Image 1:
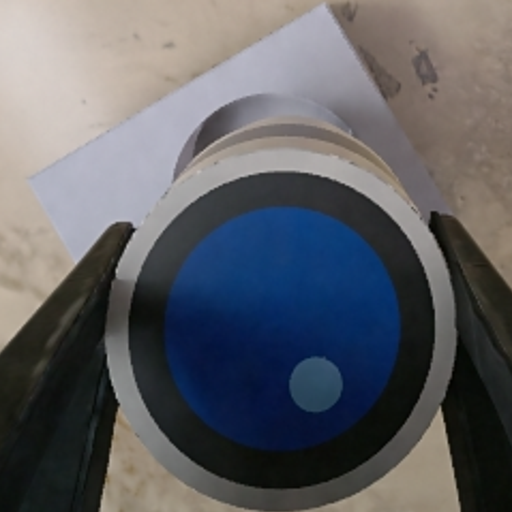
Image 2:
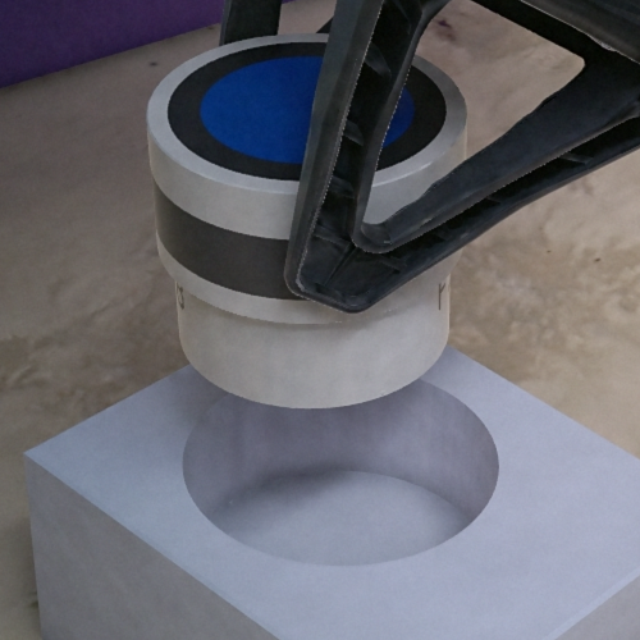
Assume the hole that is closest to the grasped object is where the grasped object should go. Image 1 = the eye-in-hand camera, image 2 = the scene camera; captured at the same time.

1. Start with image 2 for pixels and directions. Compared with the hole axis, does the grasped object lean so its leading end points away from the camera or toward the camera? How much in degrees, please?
0°

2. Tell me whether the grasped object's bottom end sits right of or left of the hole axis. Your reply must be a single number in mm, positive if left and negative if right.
5.3

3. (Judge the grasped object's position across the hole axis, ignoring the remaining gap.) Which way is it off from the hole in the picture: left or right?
Left

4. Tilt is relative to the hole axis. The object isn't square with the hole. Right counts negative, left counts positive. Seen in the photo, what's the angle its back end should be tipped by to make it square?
-2°

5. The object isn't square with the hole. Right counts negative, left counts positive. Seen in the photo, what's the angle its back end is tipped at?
2°

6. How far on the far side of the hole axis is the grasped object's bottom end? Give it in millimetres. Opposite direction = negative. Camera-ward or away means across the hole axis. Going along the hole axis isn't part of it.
4.8
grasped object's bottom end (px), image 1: (289, 216)
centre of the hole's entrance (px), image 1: (272, 193)
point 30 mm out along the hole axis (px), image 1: (264, 238)
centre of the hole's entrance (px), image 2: (342, 459)
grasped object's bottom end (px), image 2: (315, 327)
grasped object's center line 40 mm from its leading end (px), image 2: (309, 139)
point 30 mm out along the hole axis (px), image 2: (344, 332)
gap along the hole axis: 27.3 mm
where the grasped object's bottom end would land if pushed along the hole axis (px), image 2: (314, 443)
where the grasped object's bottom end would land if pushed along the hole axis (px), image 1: (292, 180)
